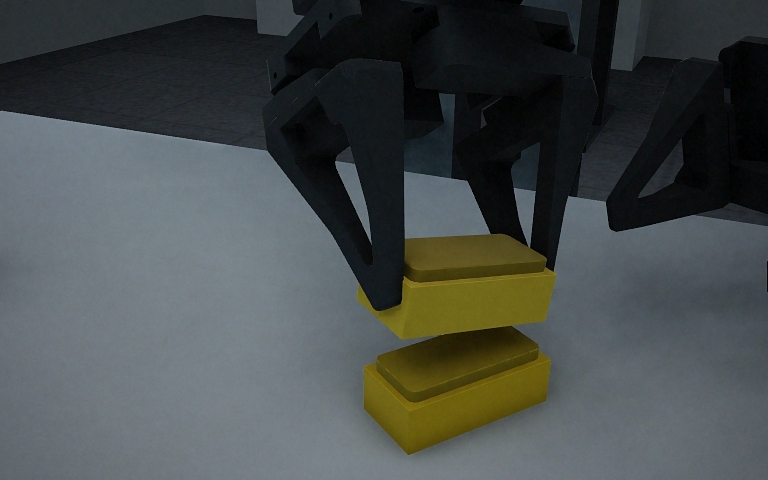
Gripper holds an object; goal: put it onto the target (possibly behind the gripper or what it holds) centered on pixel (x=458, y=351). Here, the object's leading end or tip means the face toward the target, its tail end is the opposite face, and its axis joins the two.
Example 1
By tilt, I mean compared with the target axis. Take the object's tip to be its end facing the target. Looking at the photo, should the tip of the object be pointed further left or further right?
It should be pointed further right.

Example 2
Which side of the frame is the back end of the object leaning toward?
Right

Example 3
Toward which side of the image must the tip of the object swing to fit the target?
Right

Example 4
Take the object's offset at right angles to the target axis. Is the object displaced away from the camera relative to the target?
Yes

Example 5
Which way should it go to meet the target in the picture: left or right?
Right

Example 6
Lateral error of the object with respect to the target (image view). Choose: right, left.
Left

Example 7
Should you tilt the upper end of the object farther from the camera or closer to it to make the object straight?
closer
